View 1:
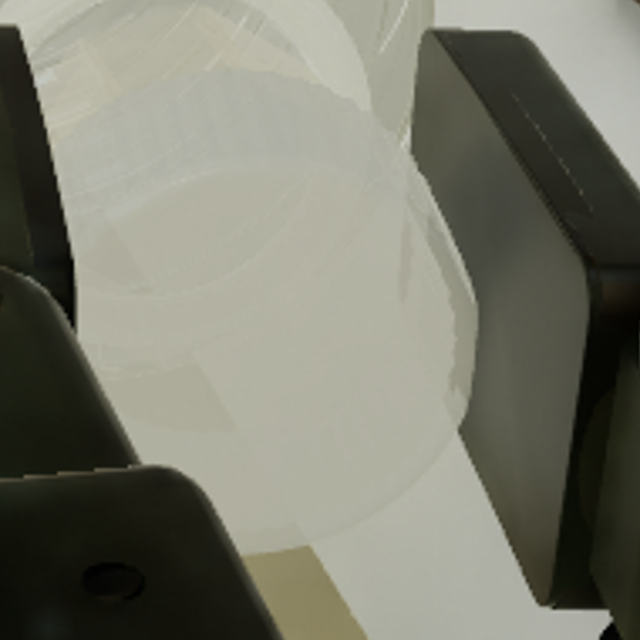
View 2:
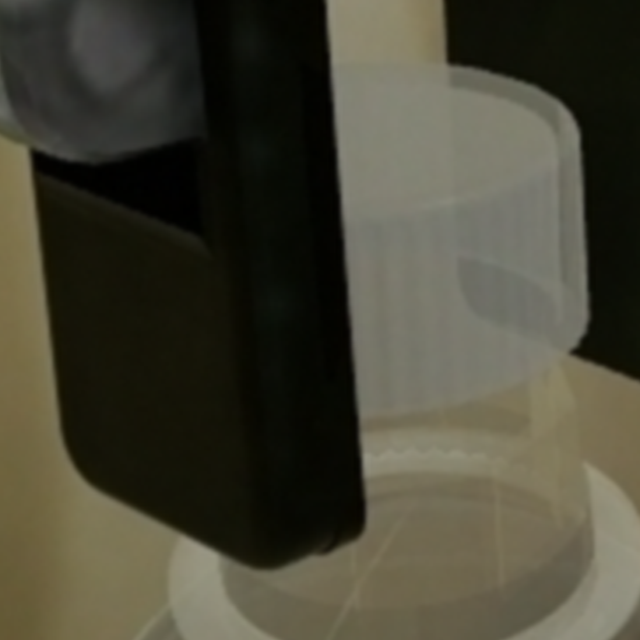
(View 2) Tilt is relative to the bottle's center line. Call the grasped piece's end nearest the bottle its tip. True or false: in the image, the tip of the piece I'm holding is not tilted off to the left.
False

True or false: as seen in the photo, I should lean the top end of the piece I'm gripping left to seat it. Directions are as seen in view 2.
True

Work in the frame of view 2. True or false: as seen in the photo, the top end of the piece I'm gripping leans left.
False

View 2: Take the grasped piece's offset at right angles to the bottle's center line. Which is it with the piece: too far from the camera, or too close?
Too far from the camera, 1.5 mm.

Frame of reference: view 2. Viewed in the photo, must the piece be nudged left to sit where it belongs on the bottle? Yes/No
No

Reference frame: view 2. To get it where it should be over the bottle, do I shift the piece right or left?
right

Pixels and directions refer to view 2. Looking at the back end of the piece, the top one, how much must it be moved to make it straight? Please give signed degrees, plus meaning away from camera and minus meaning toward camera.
-7°

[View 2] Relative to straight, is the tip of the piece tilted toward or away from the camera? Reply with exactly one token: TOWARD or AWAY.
TOWARD
